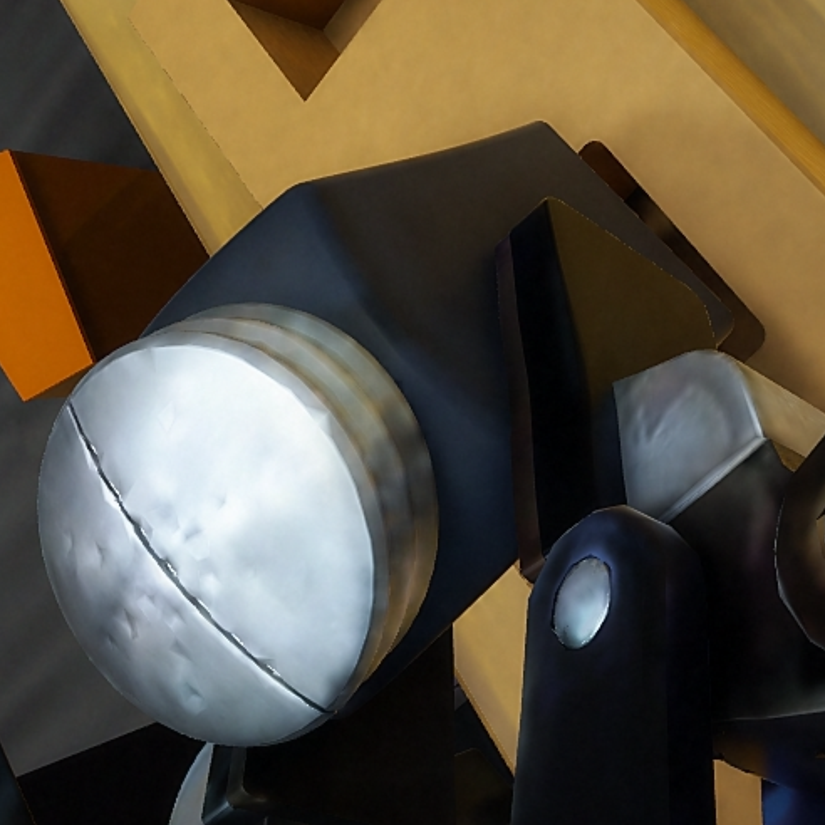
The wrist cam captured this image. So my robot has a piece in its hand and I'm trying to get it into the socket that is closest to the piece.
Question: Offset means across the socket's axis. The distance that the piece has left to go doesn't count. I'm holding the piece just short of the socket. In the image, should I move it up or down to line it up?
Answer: down

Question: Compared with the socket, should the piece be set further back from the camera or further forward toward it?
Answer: Further forward

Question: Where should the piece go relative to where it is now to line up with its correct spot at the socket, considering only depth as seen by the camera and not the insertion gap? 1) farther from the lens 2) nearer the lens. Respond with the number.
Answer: 2

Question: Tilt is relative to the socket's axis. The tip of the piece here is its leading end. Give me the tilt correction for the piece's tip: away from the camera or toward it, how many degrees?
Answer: Toward the camera, 7°

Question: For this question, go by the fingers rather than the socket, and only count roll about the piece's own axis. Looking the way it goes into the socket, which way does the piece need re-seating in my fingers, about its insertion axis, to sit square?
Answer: Clockwise

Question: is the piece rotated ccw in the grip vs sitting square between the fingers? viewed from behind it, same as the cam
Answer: yes

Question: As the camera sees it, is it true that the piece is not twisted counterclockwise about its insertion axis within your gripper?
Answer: No

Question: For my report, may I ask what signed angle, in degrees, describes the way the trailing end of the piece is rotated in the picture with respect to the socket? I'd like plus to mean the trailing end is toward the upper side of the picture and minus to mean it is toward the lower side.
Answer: -15°

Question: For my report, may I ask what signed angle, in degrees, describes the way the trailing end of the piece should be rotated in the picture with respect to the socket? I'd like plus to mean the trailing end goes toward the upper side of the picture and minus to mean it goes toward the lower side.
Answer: +15°
